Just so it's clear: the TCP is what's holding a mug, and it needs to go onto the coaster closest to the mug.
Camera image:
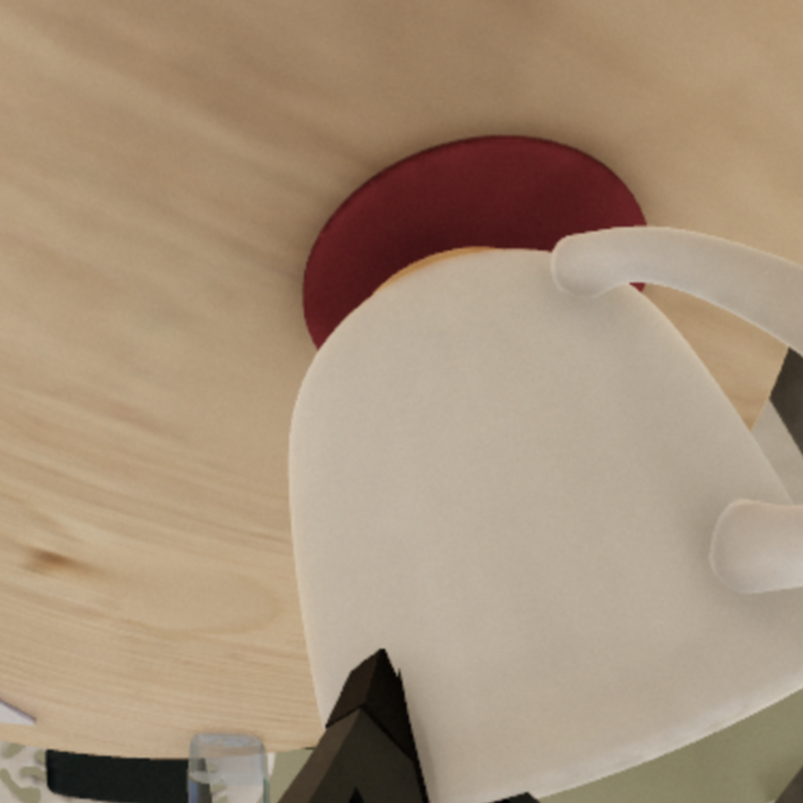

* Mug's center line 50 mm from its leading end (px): (521, 505)
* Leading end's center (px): (454, 320)
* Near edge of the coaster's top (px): (445, 148)
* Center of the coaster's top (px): (483, 297)
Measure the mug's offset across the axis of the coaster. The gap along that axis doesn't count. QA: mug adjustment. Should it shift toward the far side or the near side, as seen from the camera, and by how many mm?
Far side, 11.7 mm
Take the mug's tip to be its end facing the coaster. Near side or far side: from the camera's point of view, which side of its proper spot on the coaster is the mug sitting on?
Near side
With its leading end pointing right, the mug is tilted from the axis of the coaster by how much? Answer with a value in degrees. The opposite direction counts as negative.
-4
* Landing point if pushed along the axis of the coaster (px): (442, 274)
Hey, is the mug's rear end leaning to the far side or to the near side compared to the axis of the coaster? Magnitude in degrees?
Far side, 6 degrees
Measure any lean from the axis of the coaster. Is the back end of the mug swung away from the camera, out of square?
Yes
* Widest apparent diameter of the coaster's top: 355 px
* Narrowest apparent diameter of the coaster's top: 261 px
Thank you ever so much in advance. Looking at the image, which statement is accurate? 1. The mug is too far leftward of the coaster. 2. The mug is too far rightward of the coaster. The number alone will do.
1
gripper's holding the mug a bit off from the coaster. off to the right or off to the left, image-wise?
to the left
